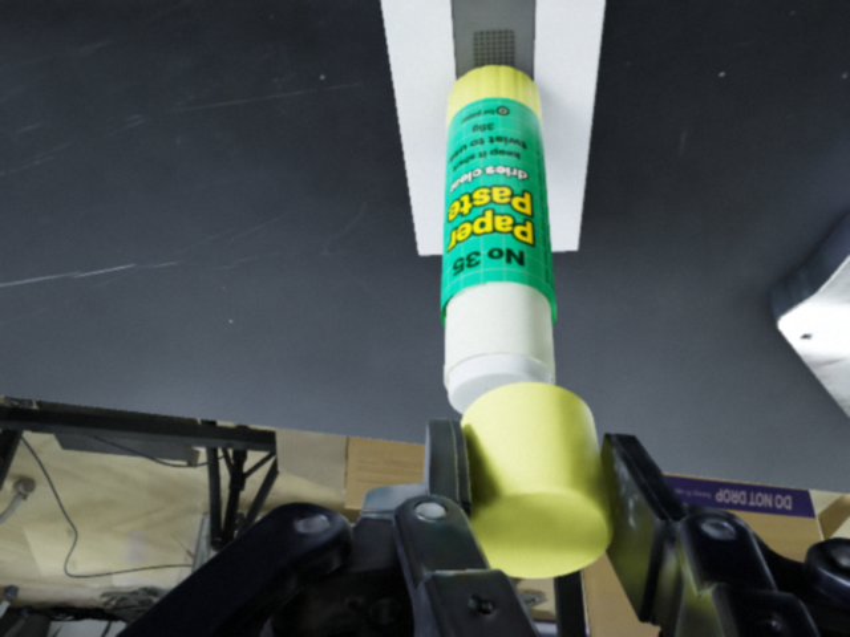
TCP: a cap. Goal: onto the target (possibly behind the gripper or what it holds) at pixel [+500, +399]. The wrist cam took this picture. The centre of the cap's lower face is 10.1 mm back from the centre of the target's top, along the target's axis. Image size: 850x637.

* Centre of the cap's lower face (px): [526, 430]
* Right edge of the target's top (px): [552, 398]
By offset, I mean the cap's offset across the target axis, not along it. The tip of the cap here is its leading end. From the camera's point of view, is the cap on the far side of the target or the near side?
The near side
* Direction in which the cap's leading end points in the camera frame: [0.03, -0.62, 0.78]
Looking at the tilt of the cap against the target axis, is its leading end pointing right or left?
Left
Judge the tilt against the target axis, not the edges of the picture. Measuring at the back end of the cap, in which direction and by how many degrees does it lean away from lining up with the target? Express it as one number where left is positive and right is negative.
-2°
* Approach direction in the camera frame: [0.04, -0.81, 0.58]
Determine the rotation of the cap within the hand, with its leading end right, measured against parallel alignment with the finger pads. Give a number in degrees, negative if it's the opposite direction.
+1
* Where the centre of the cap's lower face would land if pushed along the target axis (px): [524, 391]
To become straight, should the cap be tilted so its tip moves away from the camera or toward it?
It should be tilted so its tip moves toward the camera.
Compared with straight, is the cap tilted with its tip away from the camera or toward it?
It's tilted with its tip away from the camera.
